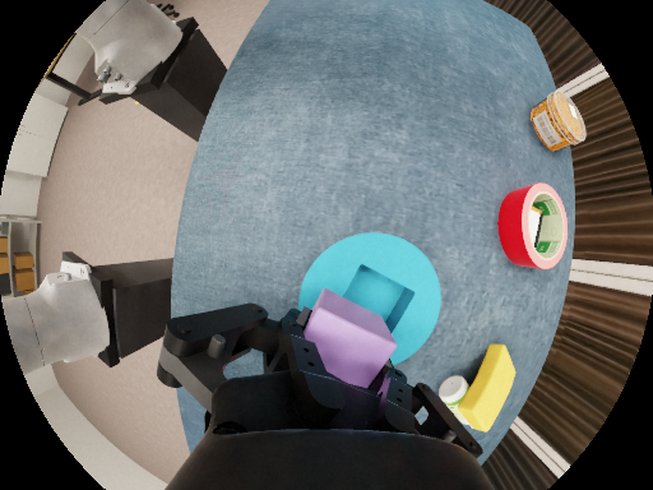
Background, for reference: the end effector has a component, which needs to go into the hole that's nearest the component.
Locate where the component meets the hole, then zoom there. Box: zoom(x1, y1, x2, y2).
zoom(180, 130, 450, 400)
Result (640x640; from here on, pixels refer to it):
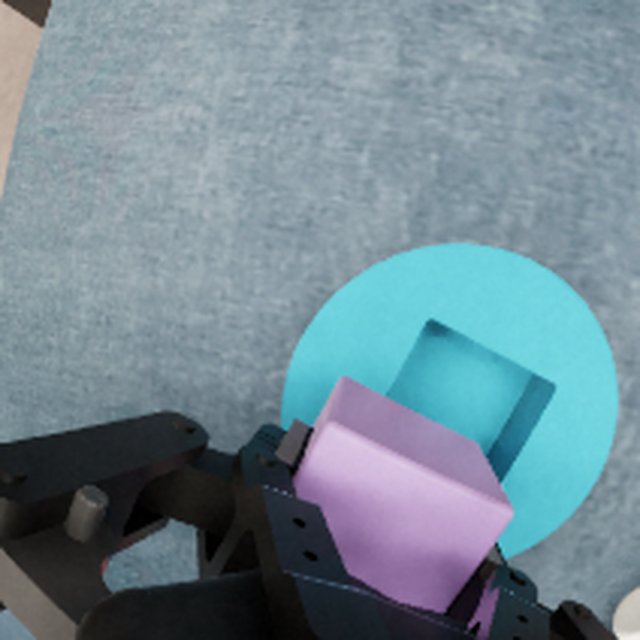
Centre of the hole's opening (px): x=457, y=422
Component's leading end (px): x=373, y=476
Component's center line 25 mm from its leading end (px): x=372, y=510
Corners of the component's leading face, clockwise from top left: x=342, y=372, x=479, y=442, x=400, y=566, x=269, y=504
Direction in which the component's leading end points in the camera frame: [0.05, -0.02, 1.00]
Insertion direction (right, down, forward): [0.06, -0.02, 1.00]
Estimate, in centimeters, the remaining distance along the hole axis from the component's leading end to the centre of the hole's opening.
Can't tell exactly from this far: roughly 1.70 to 3.80 cm. A closer look would settle it.
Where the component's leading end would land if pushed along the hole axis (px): x=373, y=454
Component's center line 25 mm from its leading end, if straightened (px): x=372, y=510
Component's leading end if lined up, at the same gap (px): x=466, y=441
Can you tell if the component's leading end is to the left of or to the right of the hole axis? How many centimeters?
Left, 3.18 cm
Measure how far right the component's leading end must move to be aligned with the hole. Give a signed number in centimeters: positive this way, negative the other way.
+3.18
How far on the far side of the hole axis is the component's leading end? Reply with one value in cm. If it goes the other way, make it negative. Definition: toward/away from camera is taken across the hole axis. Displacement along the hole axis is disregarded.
+0.51
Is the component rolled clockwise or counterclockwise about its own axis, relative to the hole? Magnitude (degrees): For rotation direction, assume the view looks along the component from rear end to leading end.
Clockwise, 0.1°
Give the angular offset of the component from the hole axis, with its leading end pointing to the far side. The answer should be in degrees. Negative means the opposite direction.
-0.3
